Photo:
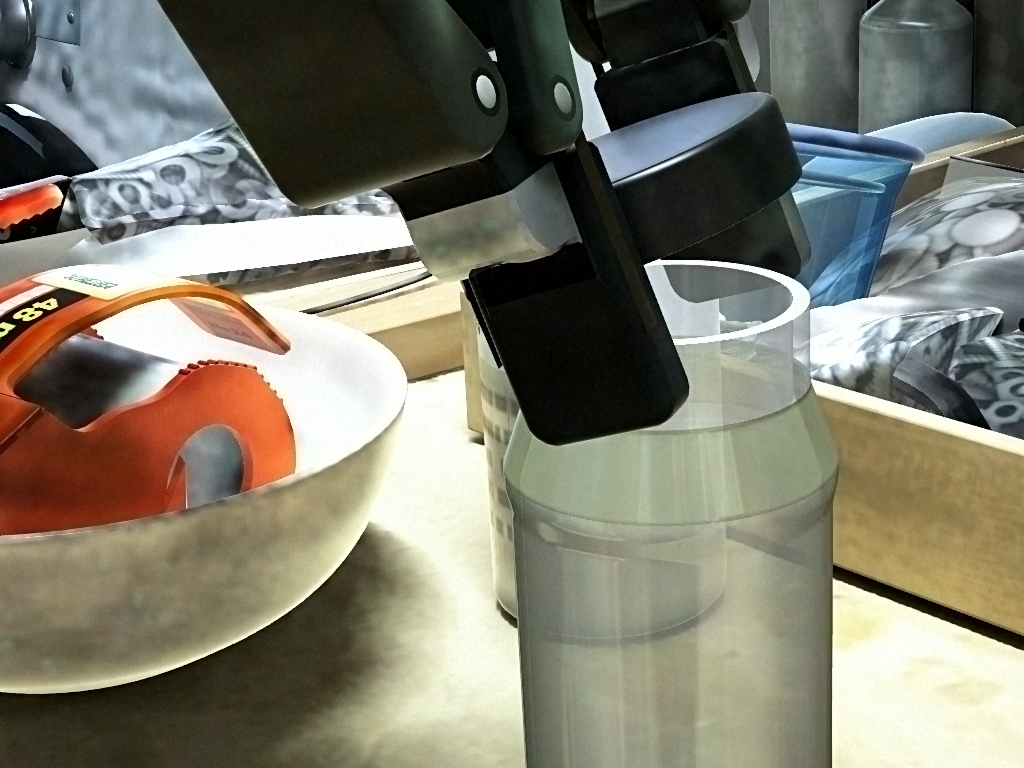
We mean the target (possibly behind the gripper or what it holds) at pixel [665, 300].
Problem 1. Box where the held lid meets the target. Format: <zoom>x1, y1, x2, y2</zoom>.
<zoom>360, 0, 940, 580</zoom>
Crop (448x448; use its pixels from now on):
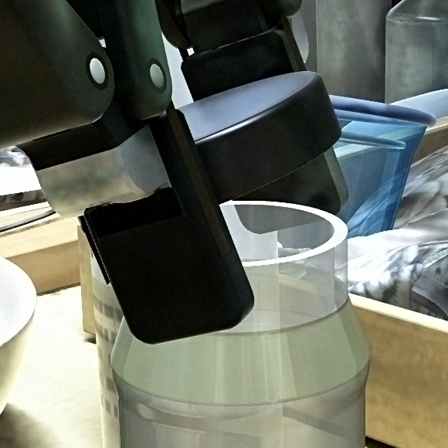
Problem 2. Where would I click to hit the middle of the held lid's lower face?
(211, 180)
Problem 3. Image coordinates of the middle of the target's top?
(235, 231)
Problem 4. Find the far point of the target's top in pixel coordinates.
(234, 200)
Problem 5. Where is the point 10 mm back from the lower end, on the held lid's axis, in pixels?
(191, 129)
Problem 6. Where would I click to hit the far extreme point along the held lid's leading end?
(214, 155)
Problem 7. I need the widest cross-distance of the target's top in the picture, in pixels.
222 px
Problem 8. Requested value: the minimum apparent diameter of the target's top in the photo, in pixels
65 px
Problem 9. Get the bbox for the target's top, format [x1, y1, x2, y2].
[125, 200, 347, 266]
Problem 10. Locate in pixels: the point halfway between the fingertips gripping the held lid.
(254, 285)
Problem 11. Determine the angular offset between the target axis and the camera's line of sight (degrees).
73°
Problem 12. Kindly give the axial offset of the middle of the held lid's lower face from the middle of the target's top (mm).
9 mm
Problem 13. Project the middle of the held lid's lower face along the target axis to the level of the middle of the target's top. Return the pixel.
(212, 229)
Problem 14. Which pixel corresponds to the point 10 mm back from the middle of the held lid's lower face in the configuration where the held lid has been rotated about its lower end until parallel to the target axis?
(209, 126)
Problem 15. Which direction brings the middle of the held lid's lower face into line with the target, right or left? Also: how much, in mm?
Right, 4 mm
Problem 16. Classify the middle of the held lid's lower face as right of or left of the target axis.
Left
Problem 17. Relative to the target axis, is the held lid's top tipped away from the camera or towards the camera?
Away
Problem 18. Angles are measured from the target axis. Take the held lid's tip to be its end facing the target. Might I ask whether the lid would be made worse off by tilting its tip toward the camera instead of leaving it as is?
Yes
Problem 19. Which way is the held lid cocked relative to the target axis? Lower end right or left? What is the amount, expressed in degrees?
Right, 19°
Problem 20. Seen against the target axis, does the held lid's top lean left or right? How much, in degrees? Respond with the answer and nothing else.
Left, 19°
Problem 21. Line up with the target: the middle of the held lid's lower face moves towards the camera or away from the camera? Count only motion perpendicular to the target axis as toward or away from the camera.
Towards
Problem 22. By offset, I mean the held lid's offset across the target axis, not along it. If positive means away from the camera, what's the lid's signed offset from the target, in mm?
+2 mm
